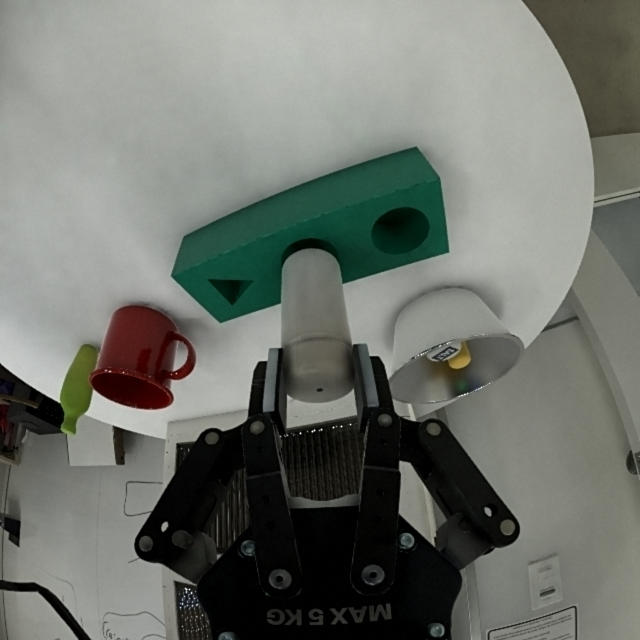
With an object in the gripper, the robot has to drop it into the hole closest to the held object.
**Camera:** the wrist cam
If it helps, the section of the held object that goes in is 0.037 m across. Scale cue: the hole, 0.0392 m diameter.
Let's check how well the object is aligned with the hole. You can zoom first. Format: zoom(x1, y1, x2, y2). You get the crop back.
zoom(230, 220, 500, 490)
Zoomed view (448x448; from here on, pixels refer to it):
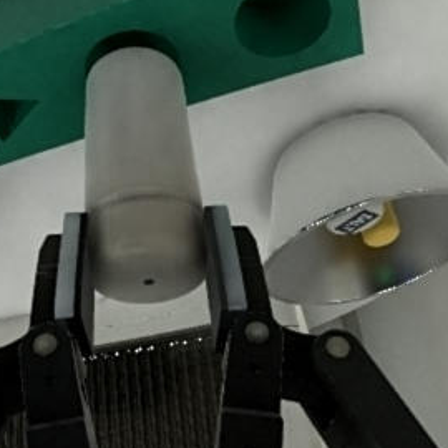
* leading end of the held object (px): (134, 81)
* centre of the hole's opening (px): (133, 67)
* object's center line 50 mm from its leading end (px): (141, 182)
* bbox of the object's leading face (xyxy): [87, 44, 180, 115]
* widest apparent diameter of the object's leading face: 93 px
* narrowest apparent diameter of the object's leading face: 70 px
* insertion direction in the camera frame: [-0.07, -0.80, 0.59]
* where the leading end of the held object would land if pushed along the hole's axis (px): (132, 64)
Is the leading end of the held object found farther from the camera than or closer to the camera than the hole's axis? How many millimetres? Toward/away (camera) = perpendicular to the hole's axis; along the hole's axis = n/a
closer, 2 mm
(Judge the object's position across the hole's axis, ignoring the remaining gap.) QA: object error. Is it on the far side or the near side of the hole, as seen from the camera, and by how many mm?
Near side, 2 mm
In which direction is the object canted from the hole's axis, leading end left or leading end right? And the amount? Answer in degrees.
0 deg
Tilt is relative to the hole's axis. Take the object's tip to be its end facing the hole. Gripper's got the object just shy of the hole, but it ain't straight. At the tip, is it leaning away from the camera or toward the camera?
Away
